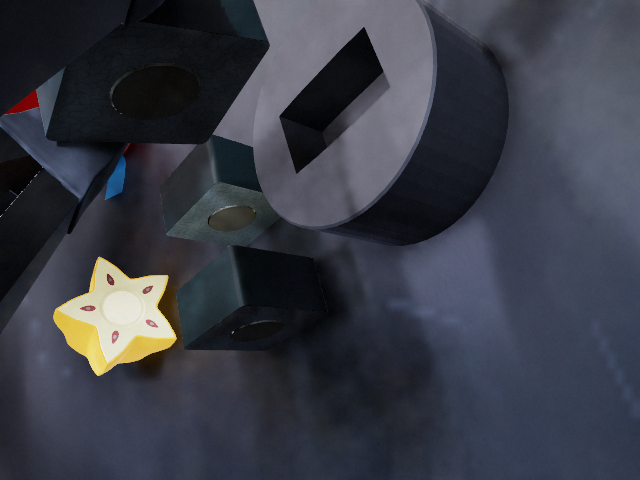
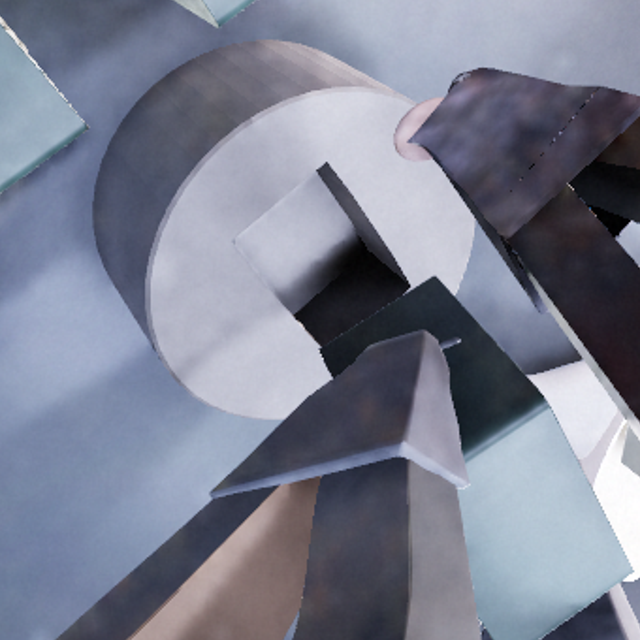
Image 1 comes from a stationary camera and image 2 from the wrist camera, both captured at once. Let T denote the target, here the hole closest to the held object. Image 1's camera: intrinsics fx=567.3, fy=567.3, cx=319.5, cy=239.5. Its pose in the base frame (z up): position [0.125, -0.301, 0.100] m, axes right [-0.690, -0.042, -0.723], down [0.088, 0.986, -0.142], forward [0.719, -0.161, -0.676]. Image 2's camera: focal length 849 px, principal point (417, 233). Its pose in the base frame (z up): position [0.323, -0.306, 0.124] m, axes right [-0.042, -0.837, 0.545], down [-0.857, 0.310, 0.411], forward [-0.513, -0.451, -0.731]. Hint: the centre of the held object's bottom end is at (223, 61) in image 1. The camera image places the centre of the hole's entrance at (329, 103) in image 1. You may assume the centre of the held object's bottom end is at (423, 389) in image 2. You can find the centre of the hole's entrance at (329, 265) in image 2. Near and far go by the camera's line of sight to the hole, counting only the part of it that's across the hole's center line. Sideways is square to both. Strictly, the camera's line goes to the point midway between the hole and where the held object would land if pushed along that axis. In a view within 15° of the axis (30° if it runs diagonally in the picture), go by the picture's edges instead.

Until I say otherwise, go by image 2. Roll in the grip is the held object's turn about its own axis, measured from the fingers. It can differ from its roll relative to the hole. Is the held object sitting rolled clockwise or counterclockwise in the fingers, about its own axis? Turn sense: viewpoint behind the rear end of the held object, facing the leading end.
clockwise
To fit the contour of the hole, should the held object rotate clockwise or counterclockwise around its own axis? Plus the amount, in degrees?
counterclockwise, 5.0°
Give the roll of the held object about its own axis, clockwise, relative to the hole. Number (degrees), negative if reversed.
5.0
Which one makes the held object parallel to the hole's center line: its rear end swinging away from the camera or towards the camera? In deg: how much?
away, 12.3°
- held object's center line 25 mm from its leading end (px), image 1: (112, 47)
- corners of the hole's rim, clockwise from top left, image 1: (363, 25), (391, 88), (296, 175), (278, 115)
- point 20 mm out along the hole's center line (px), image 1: (273, 79)
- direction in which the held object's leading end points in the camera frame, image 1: [0.79, -0.08, 0.61]
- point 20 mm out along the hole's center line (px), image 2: (382, 315)
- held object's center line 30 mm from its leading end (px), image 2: (504, 507)
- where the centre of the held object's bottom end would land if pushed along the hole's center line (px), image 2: (318, 285)
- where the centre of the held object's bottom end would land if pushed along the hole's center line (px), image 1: (337, 109)
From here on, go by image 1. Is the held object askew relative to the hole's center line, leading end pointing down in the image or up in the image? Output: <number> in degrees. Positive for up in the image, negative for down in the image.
14.0
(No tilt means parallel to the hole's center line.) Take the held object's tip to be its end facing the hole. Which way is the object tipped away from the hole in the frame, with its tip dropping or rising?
rising
